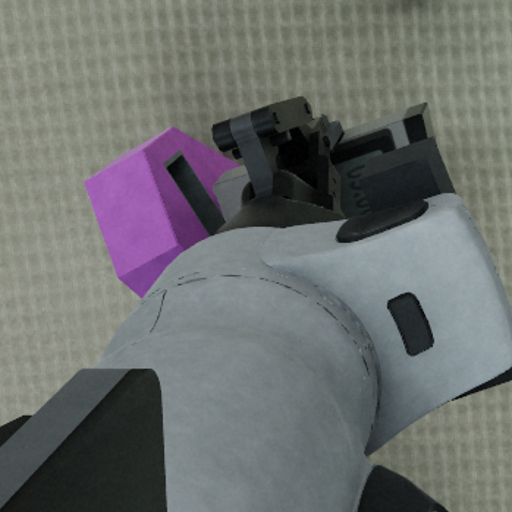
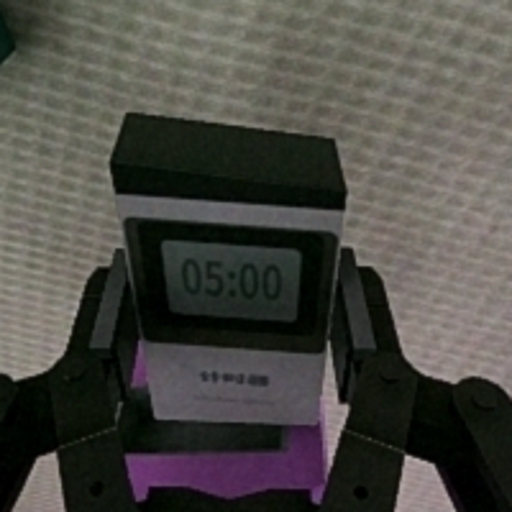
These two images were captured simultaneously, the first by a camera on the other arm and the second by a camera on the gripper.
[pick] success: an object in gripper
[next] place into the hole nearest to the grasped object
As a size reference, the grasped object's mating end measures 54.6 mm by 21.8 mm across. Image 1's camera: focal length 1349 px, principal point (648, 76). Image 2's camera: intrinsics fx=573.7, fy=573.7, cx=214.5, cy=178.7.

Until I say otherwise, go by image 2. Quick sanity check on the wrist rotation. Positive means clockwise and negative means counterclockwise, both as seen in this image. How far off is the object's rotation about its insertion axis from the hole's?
-2°
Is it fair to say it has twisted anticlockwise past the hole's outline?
Yes
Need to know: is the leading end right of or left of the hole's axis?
right
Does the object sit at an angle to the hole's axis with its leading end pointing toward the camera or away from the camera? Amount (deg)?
6° away
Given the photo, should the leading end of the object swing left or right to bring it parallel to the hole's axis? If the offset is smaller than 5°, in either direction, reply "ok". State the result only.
right
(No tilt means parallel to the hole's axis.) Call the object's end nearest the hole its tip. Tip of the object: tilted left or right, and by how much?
Left by 10°
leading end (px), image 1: (237, 230)
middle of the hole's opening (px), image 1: (208, 213)
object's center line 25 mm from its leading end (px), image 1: (287, 215)
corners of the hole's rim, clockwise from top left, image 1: (166, 167), (182, 154), (247, 255), (234, 273)
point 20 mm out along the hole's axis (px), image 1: (244, 192)
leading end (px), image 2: (236, 393)
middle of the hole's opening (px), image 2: (197, 416)
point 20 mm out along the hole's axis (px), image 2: (184, 381)
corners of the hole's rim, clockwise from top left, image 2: (125, 388), (280, 380), (281, 449), (109, 454)
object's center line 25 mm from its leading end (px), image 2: (237, 348)
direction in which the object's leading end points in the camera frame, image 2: [0.00, 0.80, 0.60]
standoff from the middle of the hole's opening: 6 mm
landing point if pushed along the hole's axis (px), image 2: (239, 403)
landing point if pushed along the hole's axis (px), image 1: (226, 236)
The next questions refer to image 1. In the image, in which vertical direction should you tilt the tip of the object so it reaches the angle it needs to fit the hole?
Down
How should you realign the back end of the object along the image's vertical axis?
Tilt it up
